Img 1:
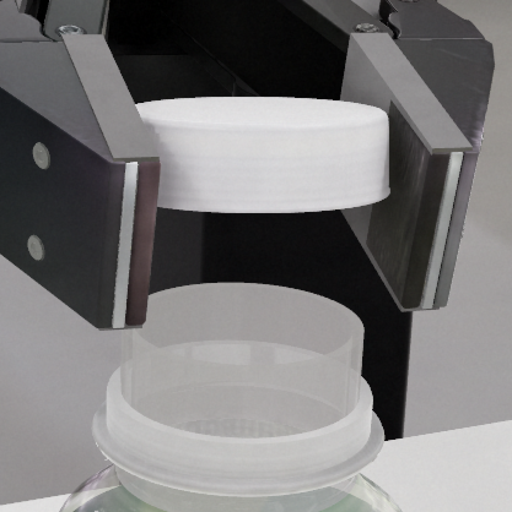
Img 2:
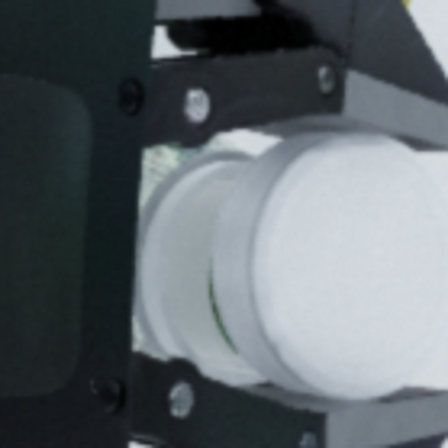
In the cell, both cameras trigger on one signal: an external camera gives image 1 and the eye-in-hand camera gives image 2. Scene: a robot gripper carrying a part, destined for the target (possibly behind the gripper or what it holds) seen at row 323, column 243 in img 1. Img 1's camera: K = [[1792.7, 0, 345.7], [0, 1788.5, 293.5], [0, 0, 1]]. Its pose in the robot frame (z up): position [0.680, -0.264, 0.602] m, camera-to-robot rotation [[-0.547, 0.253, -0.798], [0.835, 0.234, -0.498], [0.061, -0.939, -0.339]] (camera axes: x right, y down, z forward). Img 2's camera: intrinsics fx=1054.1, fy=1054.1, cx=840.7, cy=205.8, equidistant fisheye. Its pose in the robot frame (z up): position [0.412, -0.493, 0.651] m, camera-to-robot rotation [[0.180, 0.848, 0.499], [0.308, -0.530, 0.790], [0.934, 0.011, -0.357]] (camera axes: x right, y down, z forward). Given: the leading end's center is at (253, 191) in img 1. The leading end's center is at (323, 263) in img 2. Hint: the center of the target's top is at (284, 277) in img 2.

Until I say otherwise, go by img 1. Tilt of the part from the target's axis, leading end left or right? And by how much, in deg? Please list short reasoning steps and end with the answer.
Leading end at (253, 191)
10 mm back along its center line: (254, 122)
If it were straight, that would be at (256, 124)
The difference has a component of 2.9 px left
At about 7.02 px/mm, that's 2.9 / 7.02 = 0.4 mm
Its back end leans asin(0.4 / 10) = 2° that way, so its leading end points right
=> right, 2°

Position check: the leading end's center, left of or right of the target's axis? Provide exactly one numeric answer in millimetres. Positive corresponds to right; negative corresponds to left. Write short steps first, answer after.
Leading end at (253, 191), target at (243, 323)
Gap along the axis ≈ 17.7 mm
Pushed straight on, it lands at (248, 306)
Its miss has a component of 4.3 px right
Scale that way ≈ 6.87 px/mm
Offset = 4.3 / 6.87 = 0.6 mm
=> 0.6

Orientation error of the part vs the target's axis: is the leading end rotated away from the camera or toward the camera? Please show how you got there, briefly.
Leading end at (253, 191)
10 mm back along its center line: (254, 122)
If it were straight, that would be at (256, 124)
The difference has a component of 2.5 px away from the camera
At about 1.76 px/mm, that's 2.5 / 1.76 = 1.4 mm
Its back end leans asin(1.4 / 10) = 8° that way, so its leading end points toward the camera
=> toward

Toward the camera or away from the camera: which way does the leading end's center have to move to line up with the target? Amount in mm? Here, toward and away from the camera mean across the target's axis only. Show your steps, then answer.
Img 1: leading end at (253, 191), target at (243, 323)
Img 2: leading end at (323, 263), target at (284, 277)
Let g be the gap along the axis, d the offset away from img 1's camera, and s the offset to the right in img 1
s ≈ 0.6 mm
In img 1 it looks 19.1 mm out along the axis: 0.93 g + 0.36 d = 19.1
In img 2 it looks 6.0 mm out along the axis: 0.63 g - 0.75 d + 0.21 s = 6.0
Solving: g = 17.8 mm, d = 7.1 mm
=> toward, 7.1 mm
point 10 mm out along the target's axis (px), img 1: (246, 257)
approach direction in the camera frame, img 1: [-0.06, 0.94, 0.34]
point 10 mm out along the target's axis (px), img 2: (322, 280)
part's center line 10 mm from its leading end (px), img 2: (360, 266)
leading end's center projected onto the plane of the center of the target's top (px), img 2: (254, 258)
